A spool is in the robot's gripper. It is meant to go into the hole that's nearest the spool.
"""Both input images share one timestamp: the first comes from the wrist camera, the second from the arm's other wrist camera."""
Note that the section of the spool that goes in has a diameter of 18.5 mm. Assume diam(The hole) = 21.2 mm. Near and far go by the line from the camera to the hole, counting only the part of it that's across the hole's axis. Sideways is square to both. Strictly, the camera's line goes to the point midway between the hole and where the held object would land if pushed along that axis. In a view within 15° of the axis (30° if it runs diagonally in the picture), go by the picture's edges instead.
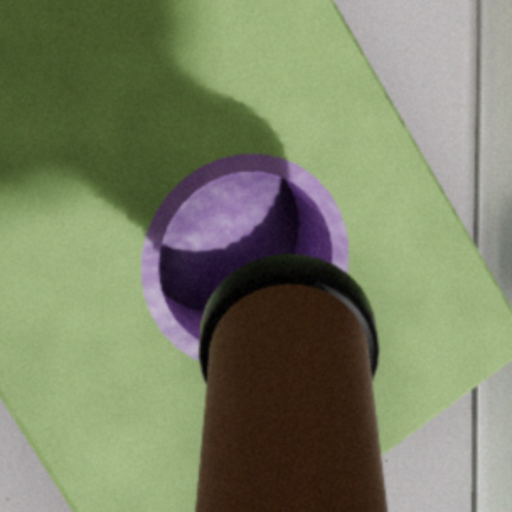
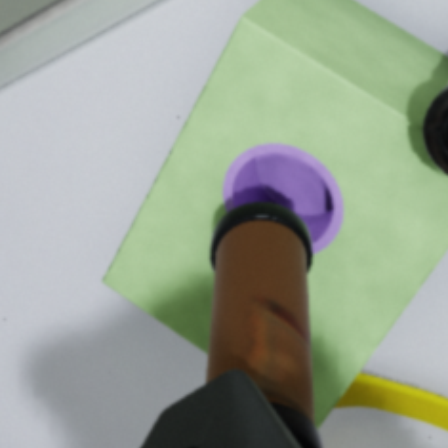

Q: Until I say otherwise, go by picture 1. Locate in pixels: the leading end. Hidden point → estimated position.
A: (288, 330)
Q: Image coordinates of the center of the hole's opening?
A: (247, 261)
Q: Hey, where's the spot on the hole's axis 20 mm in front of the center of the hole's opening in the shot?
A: (291, 312)
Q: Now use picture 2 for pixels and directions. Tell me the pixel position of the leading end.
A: (261, 243)
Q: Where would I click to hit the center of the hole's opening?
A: (281, 201)
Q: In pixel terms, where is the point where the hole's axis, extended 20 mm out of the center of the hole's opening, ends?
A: (249, 249)
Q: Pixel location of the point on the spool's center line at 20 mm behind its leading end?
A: (261, 311)
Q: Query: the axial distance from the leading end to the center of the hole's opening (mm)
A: 19.0
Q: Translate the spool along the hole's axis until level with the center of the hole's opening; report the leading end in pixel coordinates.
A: (291, 197)
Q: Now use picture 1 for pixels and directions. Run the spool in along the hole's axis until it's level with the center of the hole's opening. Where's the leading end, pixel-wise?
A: (246, 280)
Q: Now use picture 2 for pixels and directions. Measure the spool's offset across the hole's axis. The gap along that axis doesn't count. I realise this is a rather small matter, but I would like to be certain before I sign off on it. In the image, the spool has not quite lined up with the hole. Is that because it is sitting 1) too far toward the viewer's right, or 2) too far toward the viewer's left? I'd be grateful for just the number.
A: 1
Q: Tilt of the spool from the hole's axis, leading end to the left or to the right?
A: left
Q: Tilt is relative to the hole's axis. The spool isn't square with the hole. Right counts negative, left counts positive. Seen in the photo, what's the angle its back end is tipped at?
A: -18°
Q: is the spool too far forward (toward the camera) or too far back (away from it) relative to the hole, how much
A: too far forward, 1.9 mm
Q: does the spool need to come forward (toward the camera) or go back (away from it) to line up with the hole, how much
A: back, 1.9 mm
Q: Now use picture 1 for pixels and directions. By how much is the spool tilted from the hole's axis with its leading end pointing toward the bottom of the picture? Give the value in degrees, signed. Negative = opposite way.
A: -14
